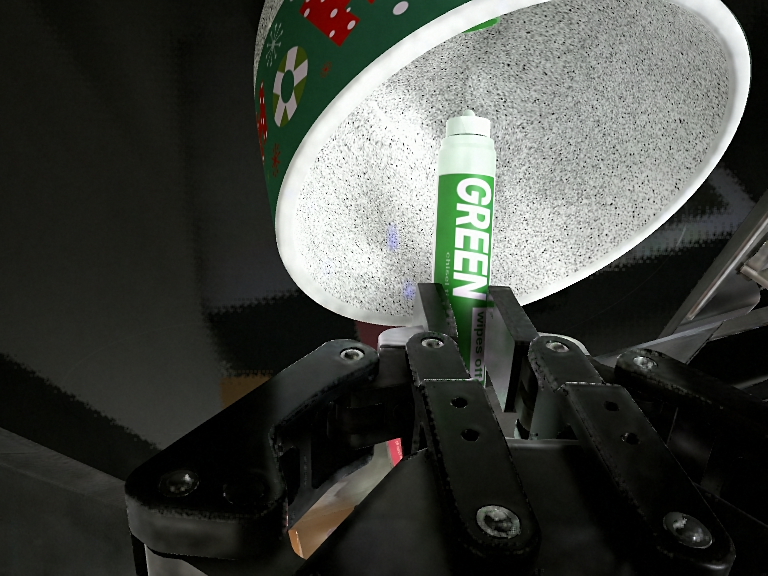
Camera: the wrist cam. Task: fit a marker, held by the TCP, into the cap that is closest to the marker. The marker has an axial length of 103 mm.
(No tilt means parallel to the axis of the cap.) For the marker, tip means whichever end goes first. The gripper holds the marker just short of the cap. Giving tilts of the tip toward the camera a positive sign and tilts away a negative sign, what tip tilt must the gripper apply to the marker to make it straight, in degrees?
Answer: +13°

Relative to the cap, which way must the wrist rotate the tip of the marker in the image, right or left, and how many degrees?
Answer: Left, 10 degrees

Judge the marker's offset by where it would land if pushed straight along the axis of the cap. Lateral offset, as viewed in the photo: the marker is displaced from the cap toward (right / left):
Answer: Left

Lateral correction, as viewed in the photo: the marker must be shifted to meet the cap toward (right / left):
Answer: Right

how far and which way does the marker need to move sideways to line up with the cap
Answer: 4.4 mm right
